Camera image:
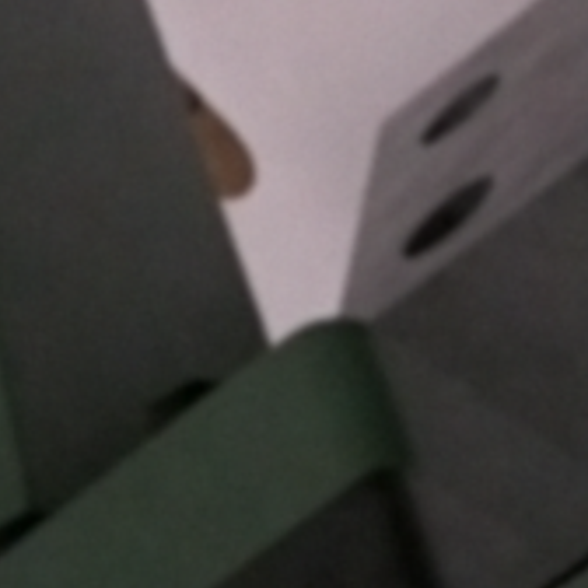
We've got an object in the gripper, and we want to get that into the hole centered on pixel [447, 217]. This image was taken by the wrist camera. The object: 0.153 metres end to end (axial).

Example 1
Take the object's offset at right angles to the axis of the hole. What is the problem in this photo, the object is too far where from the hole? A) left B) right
A
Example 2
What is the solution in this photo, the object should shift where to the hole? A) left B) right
B
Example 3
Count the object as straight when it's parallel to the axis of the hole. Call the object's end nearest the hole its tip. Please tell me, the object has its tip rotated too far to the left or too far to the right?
Too far to the right.
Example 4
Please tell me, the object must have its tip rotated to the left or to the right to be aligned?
To the left.
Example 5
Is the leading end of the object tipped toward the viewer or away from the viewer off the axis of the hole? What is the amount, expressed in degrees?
away, 14°
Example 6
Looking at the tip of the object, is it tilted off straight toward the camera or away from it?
Away
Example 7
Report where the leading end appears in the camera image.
(247,194)
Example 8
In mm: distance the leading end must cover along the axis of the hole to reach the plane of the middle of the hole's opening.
12 mm
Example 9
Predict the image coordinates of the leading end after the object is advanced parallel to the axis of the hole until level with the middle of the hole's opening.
(350,313)
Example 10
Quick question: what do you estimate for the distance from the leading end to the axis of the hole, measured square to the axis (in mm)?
11 mm
